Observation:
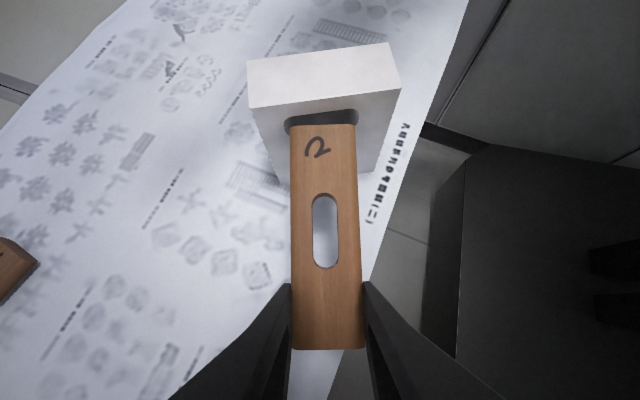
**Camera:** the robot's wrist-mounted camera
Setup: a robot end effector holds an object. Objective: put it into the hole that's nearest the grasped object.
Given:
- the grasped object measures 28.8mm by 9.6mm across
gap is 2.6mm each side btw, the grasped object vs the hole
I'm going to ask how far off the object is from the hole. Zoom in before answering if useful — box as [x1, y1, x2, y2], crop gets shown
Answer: [150, 40, 500, 390]
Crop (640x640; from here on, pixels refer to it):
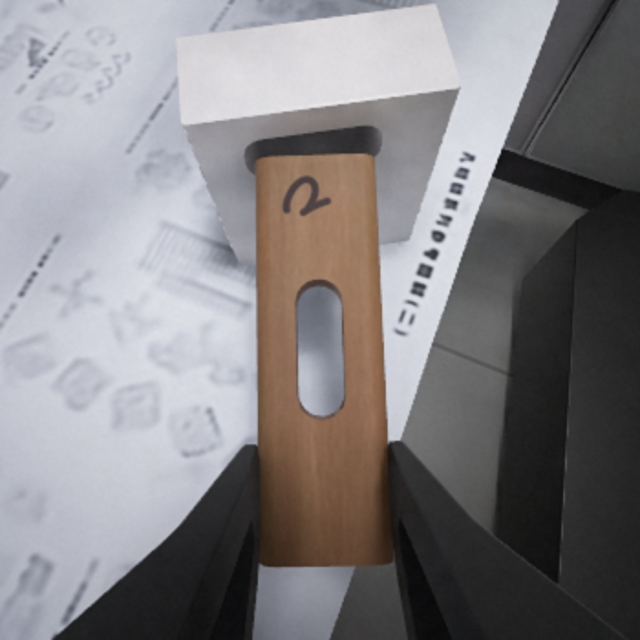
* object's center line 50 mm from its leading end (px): (320, 373)
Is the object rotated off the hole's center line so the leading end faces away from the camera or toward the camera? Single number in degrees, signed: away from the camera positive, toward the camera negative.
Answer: -12
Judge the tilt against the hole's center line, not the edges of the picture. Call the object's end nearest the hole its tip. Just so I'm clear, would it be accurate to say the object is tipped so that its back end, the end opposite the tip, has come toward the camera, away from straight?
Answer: No
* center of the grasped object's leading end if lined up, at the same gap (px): (315, 164)
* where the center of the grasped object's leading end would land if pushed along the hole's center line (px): (313, 151)
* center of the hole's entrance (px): (313, 152)
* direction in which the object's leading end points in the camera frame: [-0.03, -0.99, 0.15]
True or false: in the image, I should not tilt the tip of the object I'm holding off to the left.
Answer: False
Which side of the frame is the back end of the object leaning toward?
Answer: Left
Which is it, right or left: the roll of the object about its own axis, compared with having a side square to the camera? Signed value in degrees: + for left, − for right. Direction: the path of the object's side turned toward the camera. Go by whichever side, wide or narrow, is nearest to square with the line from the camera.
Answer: 0
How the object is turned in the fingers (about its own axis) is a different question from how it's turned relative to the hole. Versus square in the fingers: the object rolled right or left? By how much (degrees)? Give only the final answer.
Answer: 0 degrees
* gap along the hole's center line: 3.5 mm
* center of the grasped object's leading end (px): (315, 163)
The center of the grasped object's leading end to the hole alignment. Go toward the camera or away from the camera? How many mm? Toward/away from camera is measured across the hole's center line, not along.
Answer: away, 0.4 mm
